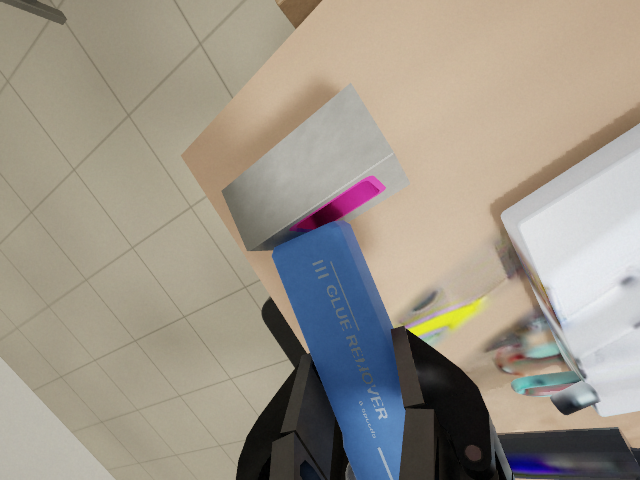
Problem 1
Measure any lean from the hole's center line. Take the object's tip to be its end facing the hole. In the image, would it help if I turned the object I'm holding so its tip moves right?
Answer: No
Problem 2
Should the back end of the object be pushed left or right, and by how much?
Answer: Right, 5°
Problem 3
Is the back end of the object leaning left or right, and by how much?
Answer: Left, 5°
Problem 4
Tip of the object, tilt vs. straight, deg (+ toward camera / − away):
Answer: 10°
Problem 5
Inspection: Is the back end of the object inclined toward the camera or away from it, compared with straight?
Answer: The back end is inclined 10° away from the camera.
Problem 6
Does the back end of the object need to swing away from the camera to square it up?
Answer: No
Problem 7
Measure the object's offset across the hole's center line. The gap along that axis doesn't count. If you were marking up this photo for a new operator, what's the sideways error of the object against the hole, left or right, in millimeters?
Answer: Left, 17.5 mm
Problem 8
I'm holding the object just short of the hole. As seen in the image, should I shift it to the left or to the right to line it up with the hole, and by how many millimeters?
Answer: To the right, 17.5 mm
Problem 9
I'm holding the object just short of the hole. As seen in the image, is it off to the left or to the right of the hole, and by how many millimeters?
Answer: To the left, 17.5 mm
